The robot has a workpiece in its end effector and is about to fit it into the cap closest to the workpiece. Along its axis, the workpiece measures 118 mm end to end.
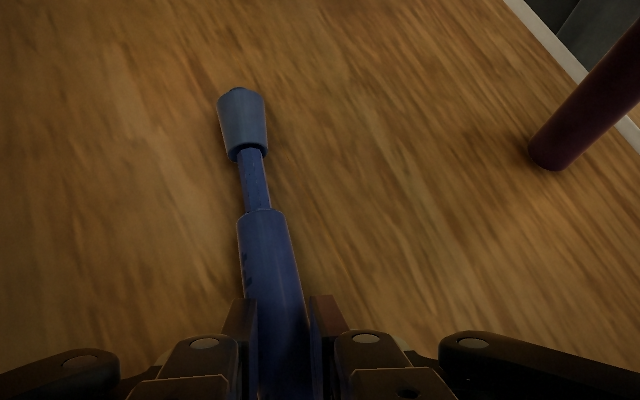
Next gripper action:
It's lined up and straight, so push it straight in.

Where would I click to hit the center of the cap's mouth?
(248,153)

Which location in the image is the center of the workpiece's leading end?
(249,154)

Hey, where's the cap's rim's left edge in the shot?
(229,156)

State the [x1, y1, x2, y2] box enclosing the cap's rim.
[229, 143, 266, 163]

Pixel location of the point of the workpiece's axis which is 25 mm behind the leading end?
(260,216)

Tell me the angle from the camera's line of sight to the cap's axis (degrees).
57°

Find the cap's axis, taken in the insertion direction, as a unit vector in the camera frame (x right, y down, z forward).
[-0.20, -0.88, 0.43]

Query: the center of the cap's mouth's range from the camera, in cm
16.2 cm

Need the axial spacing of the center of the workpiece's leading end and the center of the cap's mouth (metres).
0.0015 m

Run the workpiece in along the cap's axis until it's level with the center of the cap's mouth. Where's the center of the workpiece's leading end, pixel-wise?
(248,151)
